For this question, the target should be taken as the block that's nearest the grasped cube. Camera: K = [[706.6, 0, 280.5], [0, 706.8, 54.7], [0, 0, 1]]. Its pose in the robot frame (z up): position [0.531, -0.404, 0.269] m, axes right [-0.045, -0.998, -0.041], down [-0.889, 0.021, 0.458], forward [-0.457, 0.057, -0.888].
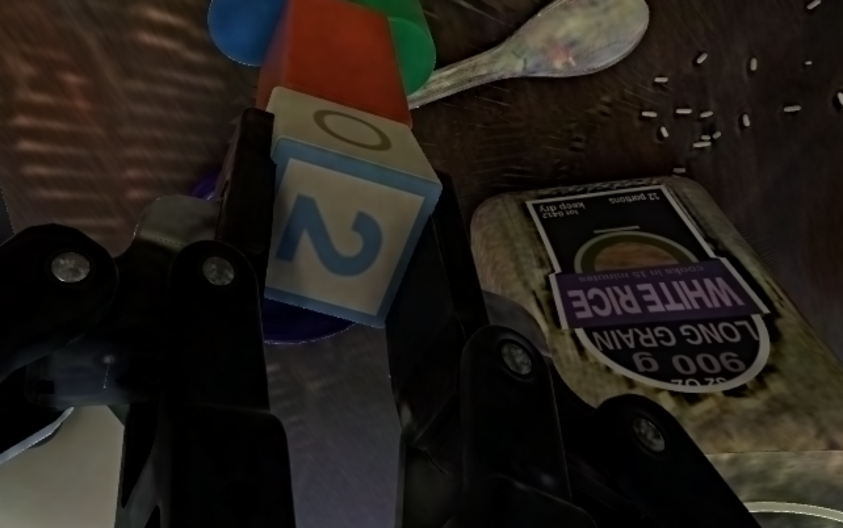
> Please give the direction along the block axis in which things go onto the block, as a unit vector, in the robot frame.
[0.00, 0.00, -1.00]
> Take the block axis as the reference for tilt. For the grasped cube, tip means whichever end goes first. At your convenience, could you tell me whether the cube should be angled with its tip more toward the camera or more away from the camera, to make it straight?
Toward
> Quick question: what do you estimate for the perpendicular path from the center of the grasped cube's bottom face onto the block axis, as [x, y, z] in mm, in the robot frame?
[-0.8, -1.6, 0.0]
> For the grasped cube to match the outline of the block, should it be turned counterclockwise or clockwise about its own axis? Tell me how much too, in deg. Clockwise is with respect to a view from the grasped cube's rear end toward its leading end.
1° clockwise
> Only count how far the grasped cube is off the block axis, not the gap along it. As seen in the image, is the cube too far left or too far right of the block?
Too far left
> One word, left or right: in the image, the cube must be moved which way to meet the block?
right
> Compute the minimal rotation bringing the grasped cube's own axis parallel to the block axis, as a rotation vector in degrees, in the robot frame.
[-5, -12, 0]
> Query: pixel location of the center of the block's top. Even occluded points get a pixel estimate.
(326, 157)
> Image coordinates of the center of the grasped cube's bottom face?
(319, 167)
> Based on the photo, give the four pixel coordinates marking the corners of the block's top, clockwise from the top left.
(286, 82), (415, 125), (362, 224), (242, 188)
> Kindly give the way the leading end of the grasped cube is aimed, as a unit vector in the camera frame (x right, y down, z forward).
[-0.03, -0.26, 0.97]
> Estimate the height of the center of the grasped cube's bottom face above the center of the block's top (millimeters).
4.8
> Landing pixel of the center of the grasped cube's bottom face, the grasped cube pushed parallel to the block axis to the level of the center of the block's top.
(319, 154)
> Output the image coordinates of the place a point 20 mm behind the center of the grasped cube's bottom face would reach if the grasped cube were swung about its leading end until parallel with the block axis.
(320, 230)
